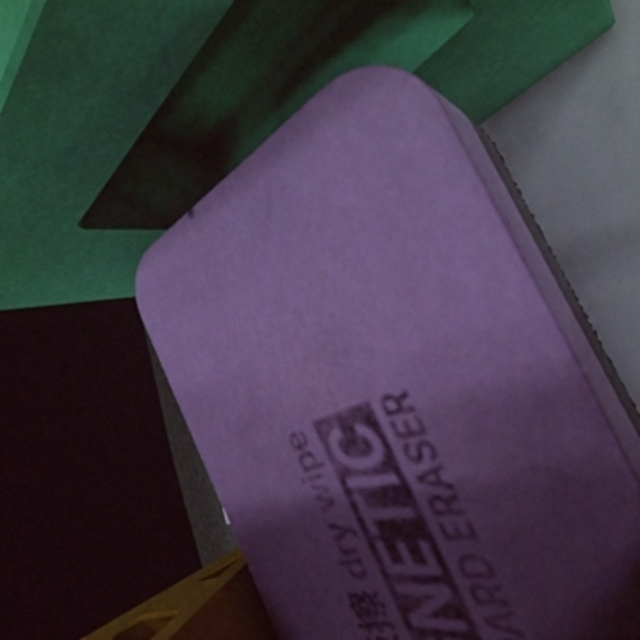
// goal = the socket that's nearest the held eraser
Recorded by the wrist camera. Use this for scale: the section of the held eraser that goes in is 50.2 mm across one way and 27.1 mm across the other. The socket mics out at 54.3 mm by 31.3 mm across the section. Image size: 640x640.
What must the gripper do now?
Tilt the held eraser's back end 3.2° nearer to the camera, pivoting on its leading end. Turn it 5.6° anticlockwise, as seen from its back end. Move the held eraser 4.5 mm nearer to the camera. Then push it straight in.
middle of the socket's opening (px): (263, 127)
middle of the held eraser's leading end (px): (286, 178)
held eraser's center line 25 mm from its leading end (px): (361, 333)
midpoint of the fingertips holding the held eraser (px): (462, 506)
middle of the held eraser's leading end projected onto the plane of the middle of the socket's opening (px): (271, 143)
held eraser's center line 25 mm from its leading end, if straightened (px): (357, 335)
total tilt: 3.4°
